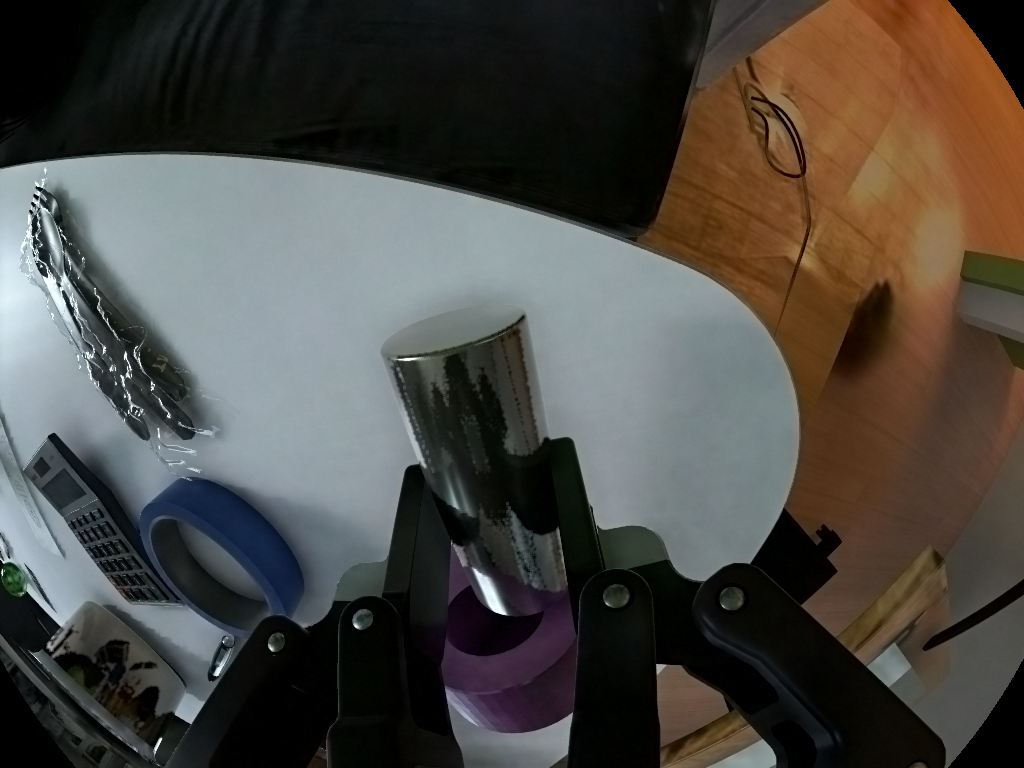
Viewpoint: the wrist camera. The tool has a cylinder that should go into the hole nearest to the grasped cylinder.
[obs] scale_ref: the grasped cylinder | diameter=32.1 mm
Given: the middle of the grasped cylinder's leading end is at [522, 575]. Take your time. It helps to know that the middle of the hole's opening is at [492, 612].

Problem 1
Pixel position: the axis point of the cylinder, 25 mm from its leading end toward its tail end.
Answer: [506, 522]

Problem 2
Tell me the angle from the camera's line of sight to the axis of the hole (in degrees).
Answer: 42.6

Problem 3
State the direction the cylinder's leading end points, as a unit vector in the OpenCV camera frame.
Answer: [0.20, 0.89, 0.41]

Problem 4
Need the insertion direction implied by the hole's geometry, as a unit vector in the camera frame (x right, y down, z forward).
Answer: [0.29, 0.91, 0.31]

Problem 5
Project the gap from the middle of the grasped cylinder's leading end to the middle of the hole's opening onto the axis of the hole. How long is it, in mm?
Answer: 7.5 mm

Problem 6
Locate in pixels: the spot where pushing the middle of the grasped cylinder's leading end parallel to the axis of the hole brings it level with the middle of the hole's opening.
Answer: [528, 590]

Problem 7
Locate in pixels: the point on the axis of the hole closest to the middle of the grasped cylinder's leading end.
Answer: [485, 598]

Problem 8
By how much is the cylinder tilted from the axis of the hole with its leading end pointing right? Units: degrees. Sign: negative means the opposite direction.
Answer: -3.0

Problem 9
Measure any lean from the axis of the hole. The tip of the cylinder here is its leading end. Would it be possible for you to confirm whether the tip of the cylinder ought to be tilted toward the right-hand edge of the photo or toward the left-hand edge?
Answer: It ought to be tilted toward the right-hand edge.

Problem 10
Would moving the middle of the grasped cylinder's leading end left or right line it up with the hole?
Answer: left

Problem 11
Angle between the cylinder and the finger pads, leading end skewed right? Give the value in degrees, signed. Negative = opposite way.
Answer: 0.0

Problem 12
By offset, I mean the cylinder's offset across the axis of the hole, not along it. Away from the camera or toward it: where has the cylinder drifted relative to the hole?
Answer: Away from it

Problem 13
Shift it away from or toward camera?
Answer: Toward

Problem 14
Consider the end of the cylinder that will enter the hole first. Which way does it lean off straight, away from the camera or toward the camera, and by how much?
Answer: Away from the camera, 7.3°

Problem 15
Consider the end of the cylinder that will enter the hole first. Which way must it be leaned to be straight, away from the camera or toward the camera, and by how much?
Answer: Toward the camera, 7.3°
